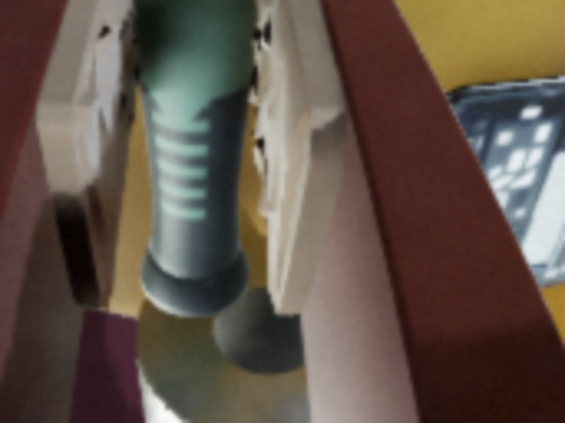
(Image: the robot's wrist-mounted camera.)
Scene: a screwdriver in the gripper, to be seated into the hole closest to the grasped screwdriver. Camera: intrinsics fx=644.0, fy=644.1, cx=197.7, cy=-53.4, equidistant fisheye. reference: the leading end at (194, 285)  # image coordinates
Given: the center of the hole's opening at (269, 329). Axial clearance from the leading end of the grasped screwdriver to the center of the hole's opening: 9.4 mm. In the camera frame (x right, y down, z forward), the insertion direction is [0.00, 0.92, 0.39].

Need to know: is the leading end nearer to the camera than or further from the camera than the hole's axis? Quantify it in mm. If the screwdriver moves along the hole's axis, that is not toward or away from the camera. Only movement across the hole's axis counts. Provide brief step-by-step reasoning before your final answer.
Leading end at (194, 285), hole at (269, 329)
Gap along the axis ≈ 9.4 mm
Pushed straight in, it lands at (194, 320)
Its miss has a component of 3.7 px further from the camera
Scale that way ≈ 5.34 px/mm
Offset = 3.7 / 5.34 = 0.7 mm
=> 0.7 mm further
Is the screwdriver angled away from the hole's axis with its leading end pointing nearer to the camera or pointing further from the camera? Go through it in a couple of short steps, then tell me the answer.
If it were straight, the screwdriver would be seen about 37° from end-on
It's seen about 39° from end-on
Its back end leans 39 - 37 = 2° further from the camera, so its leading end points nearer to the camera
=> nearer
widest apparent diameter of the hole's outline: 110 px
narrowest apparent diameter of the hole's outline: 87 px
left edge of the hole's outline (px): (213, 326)
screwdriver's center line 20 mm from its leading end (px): (195, 181)
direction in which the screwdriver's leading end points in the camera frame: [-0.01, 0.94, 0.35]
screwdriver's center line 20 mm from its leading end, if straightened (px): (194, 186)
